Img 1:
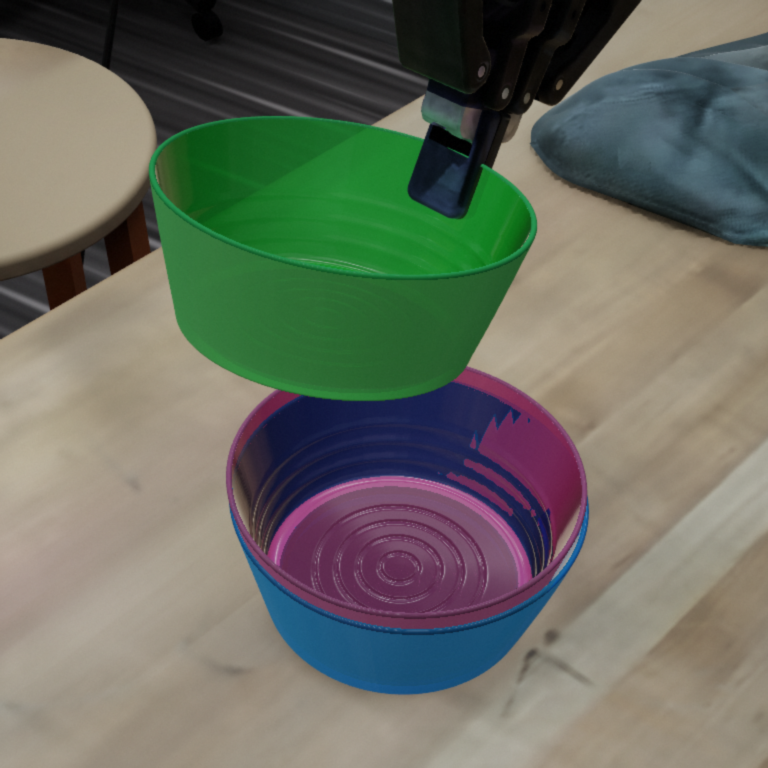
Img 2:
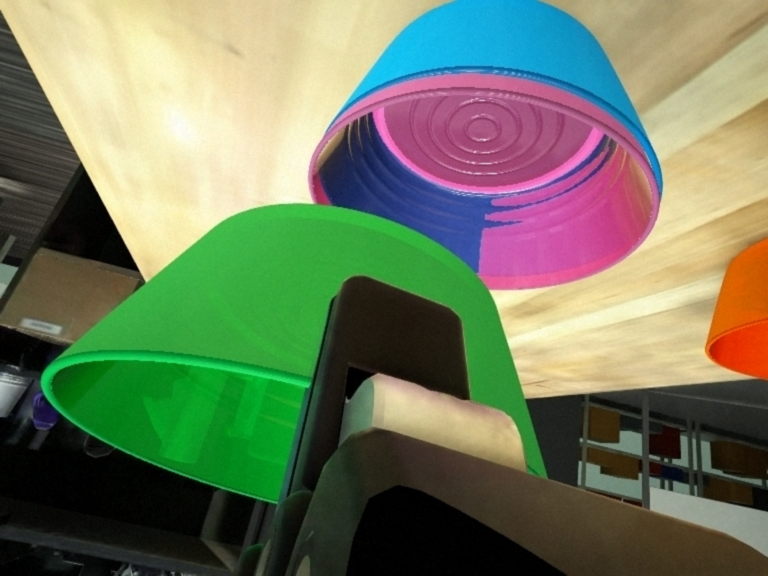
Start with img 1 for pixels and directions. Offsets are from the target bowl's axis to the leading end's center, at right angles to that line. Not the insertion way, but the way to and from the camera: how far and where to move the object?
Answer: 17 mm closer to the camera
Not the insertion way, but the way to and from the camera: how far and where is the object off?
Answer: 17 mm too far from the camera
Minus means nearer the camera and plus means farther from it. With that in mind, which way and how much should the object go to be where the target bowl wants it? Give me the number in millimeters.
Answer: -17 mm
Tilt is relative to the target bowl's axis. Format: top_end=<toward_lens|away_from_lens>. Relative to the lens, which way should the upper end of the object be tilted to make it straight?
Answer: top_end=toward_lens
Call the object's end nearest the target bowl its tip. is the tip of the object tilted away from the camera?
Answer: no
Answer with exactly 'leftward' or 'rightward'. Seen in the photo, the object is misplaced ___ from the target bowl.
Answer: leftward
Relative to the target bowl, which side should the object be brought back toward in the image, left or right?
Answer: Right
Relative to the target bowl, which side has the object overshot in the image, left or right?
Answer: Left
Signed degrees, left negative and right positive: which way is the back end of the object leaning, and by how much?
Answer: +6°
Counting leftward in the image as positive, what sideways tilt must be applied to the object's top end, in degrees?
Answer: 6°
